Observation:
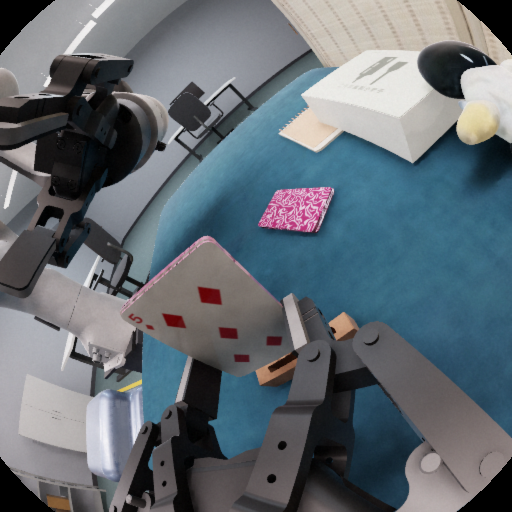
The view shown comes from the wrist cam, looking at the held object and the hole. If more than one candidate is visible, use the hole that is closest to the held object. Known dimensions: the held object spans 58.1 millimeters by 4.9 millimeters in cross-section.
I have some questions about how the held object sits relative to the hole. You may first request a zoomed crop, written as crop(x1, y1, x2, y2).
crop(50, 120, 360, 430)
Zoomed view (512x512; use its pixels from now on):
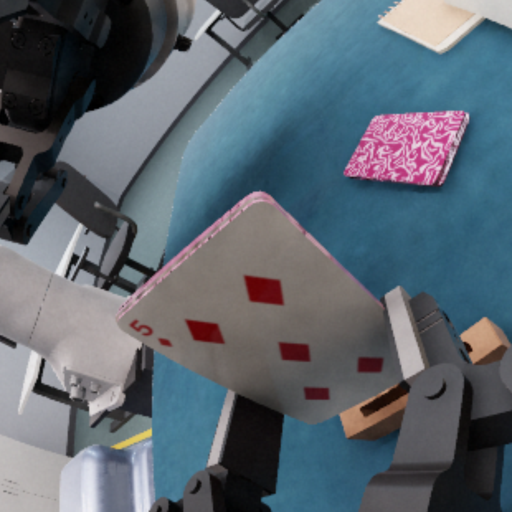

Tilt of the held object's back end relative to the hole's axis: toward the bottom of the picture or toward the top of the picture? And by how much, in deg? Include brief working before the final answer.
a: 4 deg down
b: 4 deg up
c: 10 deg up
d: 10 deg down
Leading end at (370, 392)
50 mm back along its center line: (278, 337)
If it were straight, that would be at (265, 364)
The difference has a component of 29.9 px toward the top of the picture
At about 3.49 px/mm, that's 29.9 / 3.49 = 8.6 mm
Its back end leans asin(8.6 / 50) = 10° that way, so its leading end points toward the bottom of the picture
=> c
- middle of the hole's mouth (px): (412, 382)
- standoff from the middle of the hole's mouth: 25.2 mm
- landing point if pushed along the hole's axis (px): (405, 399)
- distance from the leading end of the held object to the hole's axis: 7.9 mm
